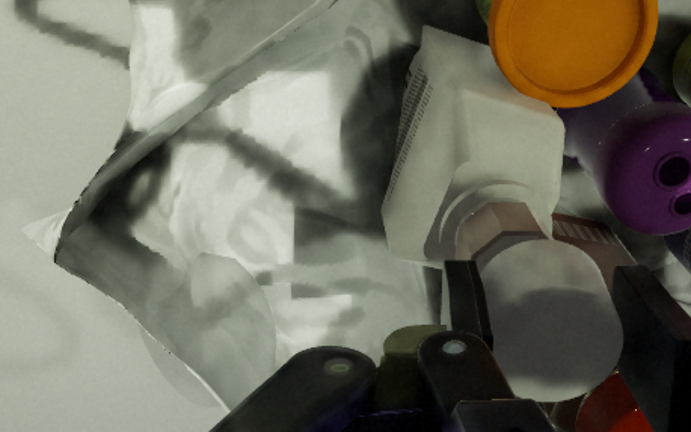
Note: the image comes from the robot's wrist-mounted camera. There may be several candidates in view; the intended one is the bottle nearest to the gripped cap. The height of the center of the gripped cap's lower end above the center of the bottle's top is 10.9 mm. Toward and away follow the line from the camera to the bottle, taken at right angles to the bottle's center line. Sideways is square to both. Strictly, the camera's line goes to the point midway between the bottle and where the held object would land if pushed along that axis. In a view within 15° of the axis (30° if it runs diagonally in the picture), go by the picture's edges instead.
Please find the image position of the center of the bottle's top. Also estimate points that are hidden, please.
[515, 273]

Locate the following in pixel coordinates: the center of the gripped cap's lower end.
[538, 297]

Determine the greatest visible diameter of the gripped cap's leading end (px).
132 px

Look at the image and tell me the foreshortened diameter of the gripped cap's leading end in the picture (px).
110 px

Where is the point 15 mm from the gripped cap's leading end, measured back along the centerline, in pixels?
[550, 338]

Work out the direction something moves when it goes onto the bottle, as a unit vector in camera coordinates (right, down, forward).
[-0.17, -0.40, 0.90]

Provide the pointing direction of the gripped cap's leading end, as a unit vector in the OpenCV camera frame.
[-0.03, -0.37, 0.93]

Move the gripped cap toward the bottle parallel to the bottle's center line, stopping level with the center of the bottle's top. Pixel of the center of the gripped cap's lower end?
[525, 270]

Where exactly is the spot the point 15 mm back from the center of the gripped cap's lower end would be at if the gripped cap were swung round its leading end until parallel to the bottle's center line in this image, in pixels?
[560, 340]

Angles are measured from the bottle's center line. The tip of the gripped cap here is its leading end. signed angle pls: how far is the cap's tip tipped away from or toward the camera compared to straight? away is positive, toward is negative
+6°

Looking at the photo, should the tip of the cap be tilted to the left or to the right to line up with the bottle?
To the left.

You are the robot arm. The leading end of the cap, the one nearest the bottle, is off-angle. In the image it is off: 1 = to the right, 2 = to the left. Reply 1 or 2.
1

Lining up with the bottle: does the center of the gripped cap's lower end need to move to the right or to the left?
left

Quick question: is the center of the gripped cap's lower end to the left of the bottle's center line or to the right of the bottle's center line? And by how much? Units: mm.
right, 2.5 mm
